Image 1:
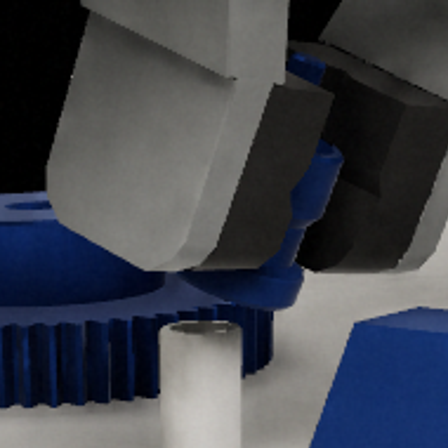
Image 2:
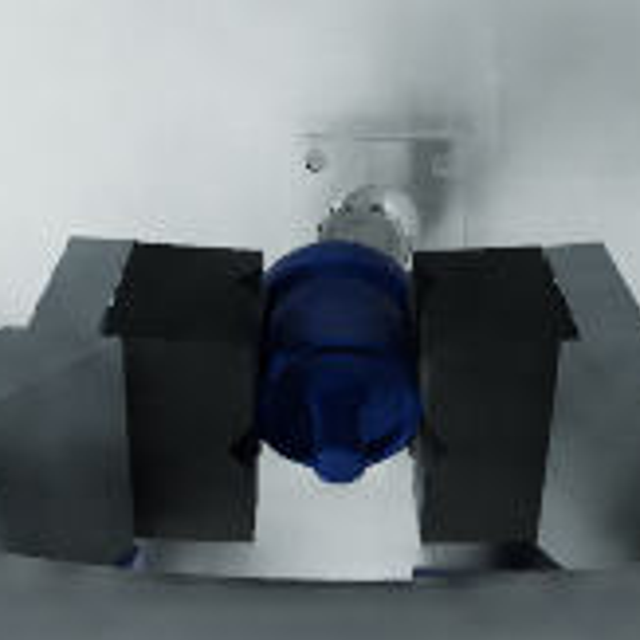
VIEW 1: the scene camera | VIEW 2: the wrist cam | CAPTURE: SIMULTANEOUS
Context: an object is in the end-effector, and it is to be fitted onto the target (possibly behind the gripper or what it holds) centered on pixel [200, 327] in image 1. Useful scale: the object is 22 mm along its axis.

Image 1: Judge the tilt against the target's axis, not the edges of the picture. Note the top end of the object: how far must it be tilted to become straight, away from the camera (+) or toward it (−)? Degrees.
7°

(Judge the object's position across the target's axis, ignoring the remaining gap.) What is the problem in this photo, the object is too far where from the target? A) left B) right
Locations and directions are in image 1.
B

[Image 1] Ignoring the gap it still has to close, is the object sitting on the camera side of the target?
Yes

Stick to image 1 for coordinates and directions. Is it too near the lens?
Yes

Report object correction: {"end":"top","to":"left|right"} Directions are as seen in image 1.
{"end":"top","to":"left"}
